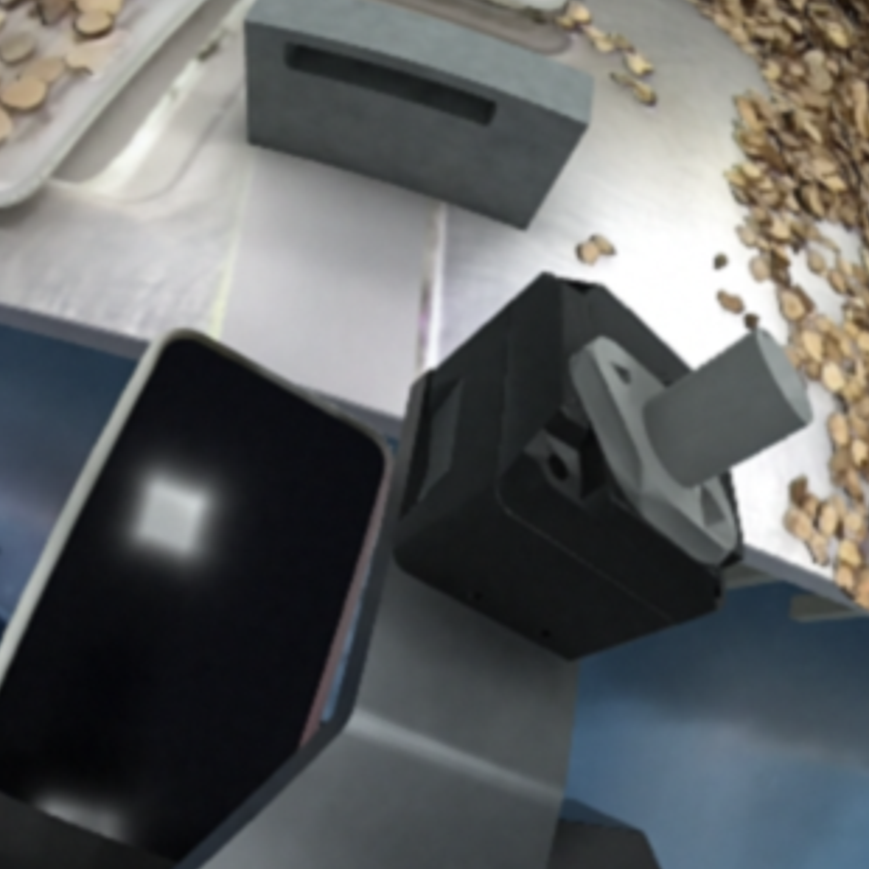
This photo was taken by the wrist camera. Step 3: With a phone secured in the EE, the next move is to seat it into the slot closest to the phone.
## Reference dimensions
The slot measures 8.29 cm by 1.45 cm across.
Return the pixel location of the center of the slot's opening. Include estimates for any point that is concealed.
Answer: x=388, y=81
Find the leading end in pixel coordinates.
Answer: x=284, y=386
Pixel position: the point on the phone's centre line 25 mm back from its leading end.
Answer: x=256, y=456
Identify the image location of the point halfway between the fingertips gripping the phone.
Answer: x=101, y=843
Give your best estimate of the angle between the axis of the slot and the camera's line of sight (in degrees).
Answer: 43
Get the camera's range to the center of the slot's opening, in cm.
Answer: 27.9 cm
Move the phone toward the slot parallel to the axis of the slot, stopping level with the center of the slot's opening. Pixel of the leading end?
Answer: x=394, y=83
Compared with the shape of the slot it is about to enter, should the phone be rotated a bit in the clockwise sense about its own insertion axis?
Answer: No
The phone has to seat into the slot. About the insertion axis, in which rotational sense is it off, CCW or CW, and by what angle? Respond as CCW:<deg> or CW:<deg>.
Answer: CW:19
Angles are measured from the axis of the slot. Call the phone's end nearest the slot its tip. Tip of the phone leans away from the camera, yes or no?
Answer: Yes
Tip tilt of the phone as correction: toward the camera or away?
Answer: As correction, the tip should be tilted 15° toward the camera.
